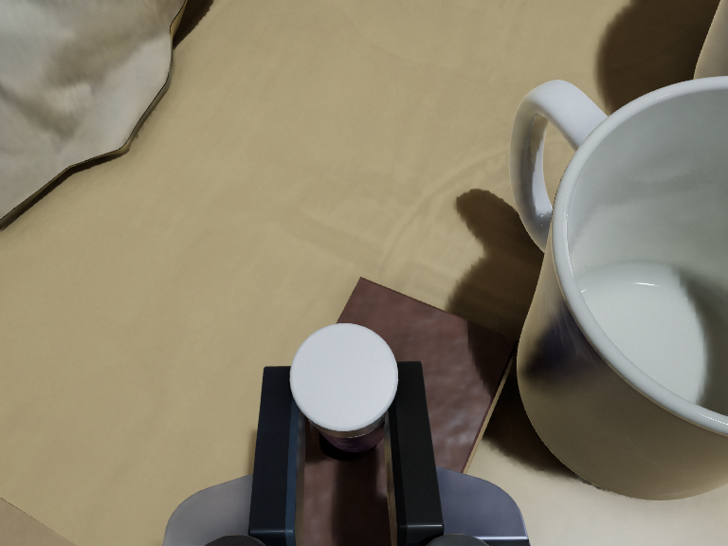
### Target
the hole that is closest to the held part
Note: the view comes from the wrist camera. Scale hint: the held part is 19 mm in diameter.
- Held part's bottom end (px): (354, 415)
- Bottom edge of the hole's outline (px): (346, 461)
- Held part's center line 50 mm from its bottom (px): (347, 389)
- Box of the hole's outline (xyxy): [310, 386, 384, 461]
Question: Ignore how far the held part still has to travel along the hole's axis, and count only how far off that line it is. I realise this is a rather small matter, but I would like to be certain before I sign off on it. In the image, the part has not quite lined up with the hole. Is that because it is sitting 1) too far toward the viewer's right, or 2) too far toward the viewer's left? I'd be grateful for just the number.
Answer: 1
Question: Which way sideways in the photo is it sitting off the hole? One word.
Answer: right
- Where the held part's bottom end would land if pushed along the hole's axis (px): (357, 419)
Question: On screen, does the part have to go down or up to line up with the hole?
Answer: Down
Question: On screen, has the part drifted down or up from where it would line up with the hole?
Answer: Up
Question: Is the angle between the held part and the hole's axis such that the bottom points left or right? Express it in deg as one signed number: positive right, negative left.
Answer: -4.8
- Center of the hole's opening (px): (347, 422)
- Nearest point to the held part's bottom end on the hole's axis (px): (344, 418)
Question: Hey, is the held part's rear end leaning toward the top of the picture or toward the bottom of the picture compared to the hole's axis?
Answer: Down
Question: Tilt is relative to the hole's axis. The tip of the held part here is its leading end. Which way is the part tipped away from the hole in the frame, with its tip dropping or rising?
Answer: rising
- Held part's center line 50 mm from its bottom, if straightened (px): (326, 356)
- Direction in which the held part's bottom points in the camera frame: [0.02, 0.29, 0.96]
